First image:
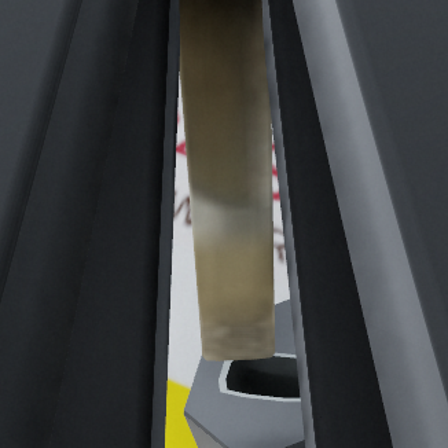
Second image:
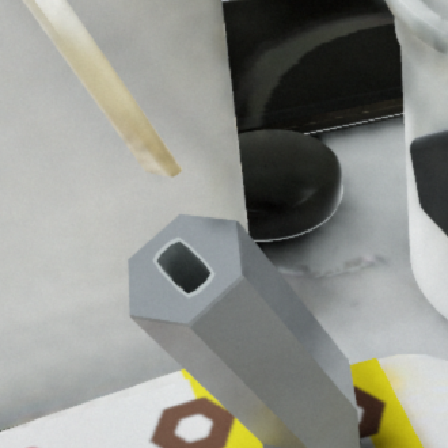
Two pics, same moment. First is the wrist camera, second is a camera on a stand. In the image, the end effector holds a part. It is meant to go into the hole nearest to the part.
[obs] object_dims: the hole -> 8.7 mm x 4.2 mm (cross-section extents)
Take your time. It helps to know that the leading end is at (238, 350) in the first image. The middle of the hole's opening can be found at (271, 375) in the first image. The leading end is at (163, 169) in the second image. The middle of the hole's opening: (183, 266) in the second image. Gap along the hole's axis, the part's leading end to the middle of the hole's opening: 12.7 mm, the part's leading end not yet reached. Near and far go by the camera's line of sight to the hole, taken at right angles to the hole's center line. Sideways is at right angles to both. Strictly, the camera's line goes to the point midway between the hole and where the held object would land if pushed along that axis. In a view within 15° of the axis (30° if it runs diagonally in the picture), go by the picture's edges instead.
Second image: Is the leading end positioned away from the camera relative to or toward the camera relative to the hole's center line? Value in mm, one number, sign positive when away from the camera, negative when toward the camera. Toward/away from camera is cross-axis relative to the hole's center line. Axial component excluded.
1.9

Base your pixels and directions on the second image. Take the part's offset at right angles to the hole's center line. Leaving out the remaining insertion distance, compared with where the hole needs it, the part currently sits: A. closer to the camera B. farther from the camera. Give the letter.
B

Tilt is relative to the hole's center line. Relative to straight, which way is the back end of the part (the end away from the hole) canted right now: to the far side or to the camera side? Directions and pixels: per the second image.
Far side

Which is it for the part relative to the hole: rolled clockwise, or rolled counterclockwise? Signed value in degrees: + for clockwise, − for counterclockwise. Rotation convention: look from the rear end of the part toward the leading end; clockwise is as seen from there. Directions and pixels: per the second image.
-17

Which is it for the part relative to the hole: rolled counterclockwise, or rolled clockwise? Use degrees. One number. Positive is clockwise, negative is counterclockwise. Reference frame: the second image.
-17
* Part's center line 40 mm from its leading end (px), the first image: (225, 68)
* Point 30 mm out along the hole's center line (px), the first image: (192, 160)
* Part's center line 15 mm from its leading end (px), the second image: (92, 69)
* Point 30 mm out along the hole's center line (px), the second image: (46, 116)
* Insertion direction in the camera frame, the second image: [0.29, 0.55, 0.78]
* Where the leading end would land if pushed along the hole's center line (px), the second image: (212, 228)
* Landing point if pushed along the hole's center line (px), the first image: (271, 435)

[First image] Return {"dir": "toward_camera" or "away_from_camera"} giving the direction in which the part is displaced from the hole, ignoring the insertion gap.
{"dir": "toward_camera"}
